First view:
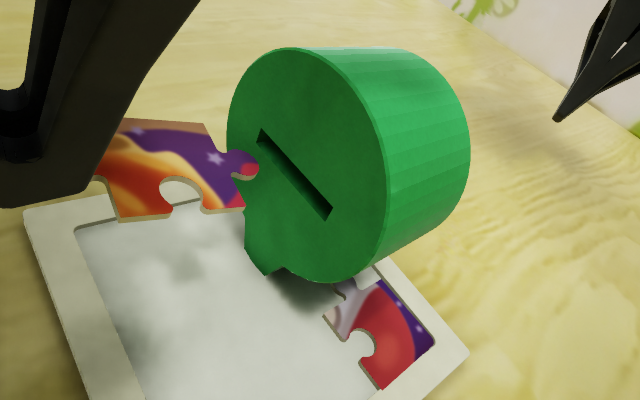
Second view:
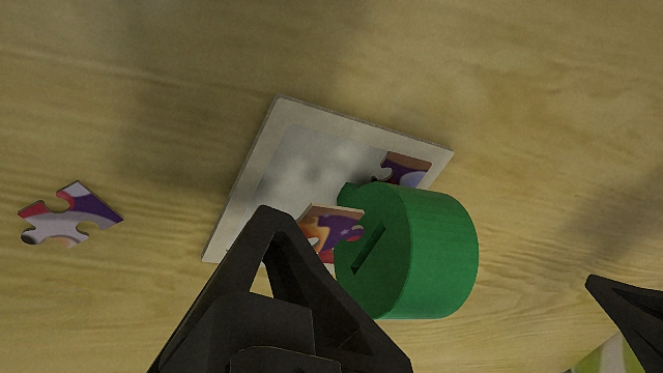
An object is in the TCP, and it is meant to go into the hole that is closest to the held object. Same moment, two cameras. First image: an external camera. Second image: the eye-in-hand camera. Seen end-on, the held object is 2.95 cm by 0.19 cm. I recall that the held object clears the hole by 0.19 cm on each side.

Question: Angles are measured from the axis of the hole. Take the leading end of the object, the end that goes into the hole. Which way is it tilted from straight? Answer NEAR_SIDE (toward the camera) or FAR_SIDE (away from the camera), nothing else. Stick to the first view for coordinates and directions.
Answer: FAR_SIDE
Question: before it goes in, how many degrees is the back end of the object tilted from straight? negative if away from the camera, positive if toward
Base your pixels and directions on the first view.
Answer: +2°
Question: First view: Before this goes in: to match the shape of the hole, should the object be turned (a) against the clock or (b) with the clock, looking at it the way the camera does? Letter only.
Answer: a
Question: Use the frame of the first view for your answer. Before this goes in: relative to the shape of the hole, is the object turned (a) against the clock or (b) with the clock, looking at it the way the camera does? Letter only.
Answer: b
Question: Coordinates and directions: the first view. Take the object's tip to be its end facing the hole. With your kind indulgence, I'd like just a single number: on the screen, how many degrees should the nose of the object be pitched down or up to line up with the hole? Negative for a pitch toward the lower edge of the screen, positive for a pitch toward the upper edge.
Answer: +11°
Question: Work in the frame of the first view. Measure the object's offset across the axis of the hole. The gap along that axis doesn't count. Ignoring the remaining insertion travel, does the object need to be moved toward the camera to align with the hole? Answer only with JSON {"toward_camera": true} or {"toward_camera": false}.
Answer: {"toward_camera": true}
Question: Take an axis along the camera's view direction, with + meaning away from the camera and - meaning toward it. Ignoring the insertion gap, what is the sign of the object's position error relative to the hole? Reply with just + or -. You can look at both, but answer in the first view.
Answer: +
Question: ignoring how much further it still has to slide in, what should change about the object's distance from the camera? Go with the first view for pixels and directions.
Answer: make it closer
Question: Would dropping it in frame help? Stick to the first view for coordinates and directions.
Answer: Yes
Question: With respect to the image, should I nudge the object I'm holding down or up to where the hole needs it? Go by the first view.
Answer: down
